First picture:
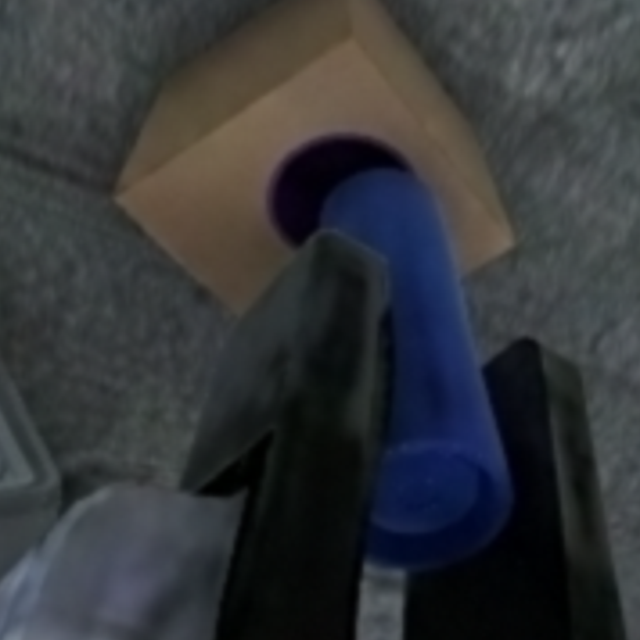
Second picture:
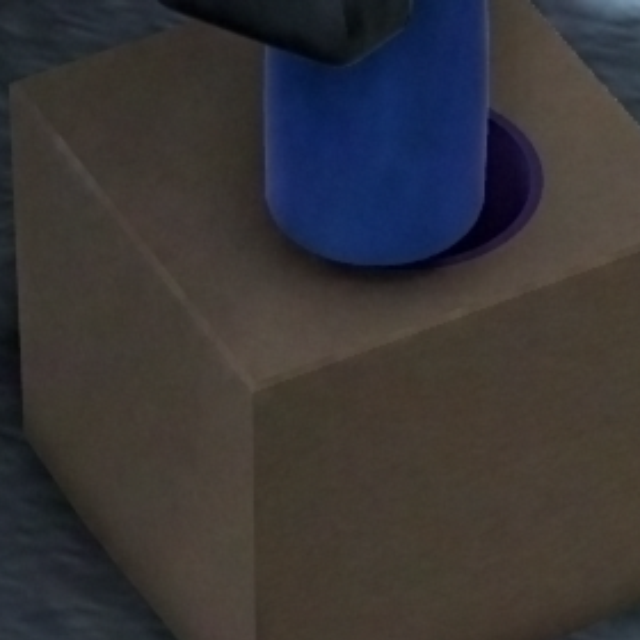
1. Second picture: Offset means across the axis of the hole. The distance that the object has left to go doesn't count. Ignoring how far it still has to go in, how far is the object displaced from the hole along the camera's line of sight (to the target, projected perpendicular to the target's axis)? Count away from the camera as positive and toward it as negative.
-4.7 mm
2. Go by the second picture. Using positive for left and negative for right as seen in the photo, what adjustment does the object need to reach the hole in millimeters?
-2.3 mm
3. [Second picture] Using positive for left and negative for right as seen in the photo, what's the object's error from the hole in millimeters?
+2.3 mm
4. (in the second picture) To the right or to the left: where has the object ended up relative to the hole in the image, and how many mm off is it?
To the left, 2.3 mm
